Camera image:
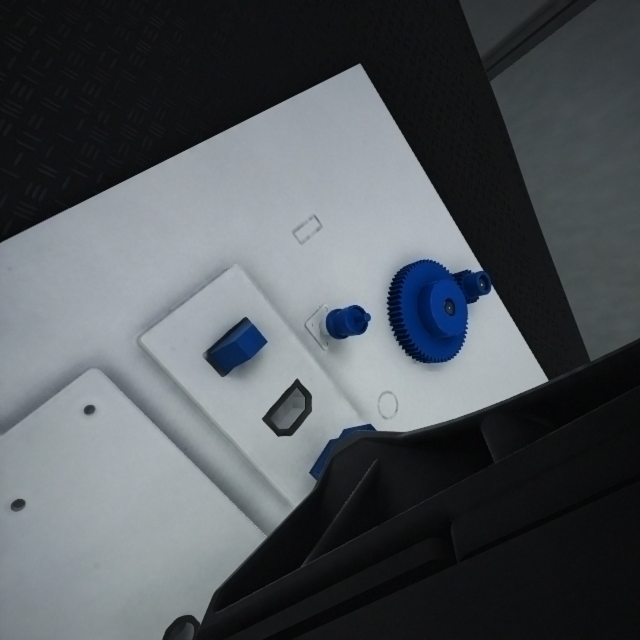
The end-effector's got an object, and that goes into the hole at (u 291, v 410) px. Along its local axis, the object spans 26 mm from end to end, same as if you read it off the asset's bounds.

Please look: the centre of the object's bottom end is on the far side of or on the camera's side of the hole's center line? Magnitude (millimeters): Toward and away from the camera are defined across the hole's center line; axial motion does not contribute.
far side, 13.3 mm

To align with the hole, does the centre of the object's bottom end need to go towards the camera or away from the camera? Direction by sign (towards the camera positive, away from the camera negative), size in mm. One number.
13.3

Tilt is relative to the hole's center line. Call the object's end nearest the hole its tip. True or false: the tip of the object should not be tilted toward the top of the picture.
False

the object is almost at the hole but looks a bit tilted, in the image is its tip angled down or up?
its tip is angled down.

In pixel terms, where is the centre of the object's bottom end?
x=326, y=462

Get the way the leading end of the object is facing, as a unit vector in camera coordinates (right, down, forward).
[-0.56, 0.35, 0.75]

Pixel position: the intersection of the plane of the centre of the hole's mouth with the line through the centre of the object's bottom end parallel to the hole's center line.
x=309, y=457
